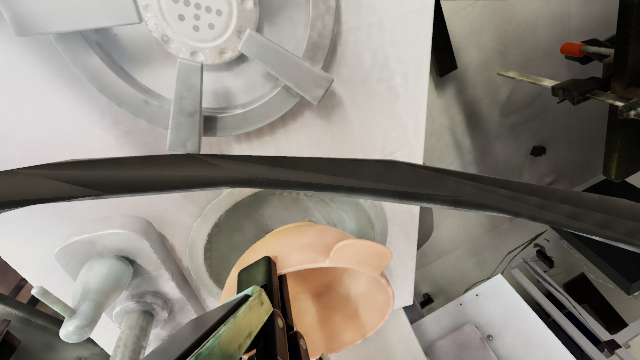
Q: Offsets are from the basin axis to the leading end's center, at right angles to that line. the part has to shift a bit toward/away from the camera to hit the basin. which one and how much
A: away, 5.0 mm
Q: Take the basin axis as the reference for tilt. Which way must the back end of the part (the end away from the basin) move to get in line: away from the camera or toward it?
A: Toward it
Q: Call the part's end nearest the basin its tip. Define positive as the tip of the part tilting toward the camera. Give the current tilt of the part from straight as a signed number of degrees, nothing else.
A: 4
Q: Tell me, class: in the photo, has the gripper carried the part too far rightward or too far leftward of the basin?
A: It has carried it too far rightward.
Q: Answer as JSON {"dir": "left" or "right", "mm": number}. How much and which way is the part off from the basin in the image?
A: {"dir": "right", "mm": 4.1}
